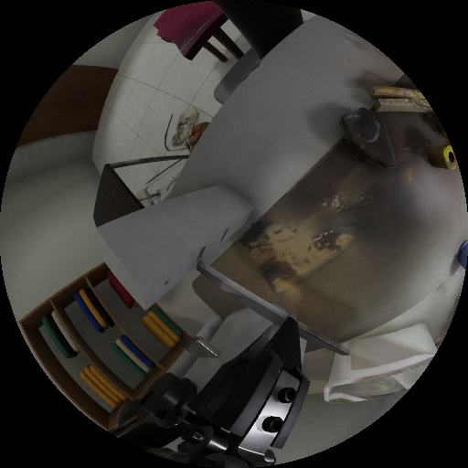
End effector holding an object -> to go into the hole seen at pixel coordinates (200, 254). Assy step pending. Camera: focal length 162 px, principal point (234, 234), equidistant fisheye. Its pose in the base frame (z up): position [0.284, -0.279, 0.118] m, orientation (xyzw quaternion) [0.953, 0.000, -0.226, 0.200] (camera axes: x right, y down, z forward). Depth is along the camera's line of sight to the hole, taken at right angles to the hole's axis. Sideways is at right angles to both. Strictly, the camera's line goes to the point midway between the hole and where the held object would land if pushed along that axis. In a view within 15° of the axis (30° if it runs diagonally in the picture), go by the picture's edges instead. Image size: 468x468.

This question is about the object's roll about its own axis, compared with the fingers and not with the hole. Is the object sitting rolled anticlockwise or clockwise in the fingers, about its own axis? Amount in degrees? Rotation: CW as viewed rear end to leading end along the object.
Anticlockwise, 12.4°
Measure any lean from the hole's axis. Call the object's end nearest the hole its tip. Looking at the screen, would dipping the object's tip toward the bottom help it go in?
No
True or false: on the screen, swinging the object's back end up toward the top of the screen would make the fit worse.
True
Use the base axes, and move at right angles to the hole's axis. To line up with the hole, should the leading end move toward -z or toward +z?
+z
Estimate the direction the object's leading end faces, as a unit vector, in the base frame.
[-0.88, 0.48, -0.02]
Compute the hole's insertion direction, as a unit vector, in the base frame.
[-0.84, 0.54, 0.00]
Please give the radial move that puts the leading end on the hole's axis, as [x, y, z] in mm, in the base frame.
[5.2, 8.1, 2.1]
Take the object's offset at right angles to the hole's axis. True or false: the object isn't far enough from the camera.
False
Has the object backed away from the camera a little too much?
Yes
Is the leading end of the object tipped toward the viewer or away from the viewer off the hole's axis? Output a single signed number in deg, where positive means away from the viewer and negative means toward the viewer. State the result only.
3.4
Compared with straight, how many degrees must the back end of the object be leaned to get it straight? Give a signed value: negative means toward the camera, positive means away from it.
+3.4°
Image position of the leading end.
(198, 264)
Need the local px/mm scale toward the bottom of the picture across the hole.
2.1
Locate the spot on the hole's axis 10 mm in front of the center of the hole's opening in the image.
(217, 267)
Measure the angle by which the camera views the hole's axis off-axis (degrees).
75.8°
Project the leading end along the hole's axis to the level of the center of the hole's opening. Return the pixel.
(198, 264)
